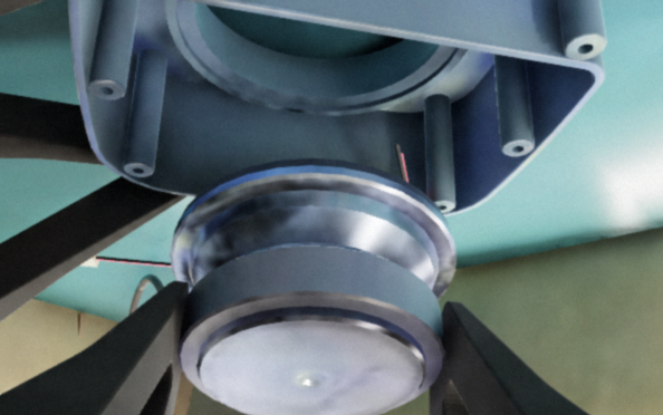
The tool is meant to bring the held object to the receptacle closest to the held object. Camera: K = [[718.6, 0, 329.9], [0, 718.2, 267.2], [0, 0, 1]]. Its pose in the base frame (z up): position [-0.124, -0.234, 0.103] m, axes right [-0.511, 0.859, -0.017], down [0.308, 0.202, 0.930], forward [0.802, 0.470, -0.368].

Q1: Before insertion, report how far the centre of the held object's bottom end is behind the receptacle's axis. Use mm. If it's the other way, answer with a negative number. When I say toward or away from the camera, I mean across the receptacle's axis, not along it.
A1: 18.1
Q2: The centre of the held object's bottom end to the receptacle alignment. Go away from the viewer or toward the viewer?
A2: toward
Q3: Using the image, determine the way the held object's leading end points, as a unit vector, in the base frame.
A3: [0.22, 0.11, -0.97]
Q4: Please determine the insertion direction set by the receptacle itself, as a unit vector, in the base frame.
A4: [0.00, 0.00, -1.00]
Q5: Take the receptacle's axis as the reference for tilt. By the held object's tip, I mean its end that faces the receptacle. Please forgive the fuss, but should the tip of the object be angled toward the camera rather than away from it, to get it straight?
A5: Yes
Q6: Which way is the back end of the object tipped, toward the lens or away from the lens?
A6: Toward the lens
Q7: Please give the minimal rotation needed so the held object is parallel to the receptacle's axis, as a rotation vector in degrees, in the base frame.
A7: [-7, 13, 0]
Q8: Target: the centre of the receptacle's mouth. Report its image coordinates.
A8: [318, 136]
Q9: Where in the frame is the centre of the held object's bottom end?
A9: [314, 255]
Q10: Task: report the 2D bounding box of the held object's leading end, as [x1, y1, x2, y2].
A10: [175, 158, 451, 327]
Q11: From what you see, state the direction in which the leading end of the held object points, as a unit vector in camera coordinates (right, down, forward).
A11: [0.00, -0.81, 0.59]
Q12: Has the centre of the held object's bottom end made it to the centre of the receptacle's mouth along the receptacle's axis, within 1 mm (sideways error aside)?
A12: no
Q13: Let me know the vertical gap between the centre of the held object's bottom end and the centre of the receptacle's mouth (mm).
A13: 15.1 mm
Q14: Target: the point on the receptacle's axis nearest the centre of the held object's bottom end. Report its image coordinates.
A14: [316, 214]
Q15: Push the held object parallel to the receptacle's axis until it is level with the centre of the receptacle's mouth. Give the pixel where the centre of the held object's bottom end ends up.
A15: [315, 185]
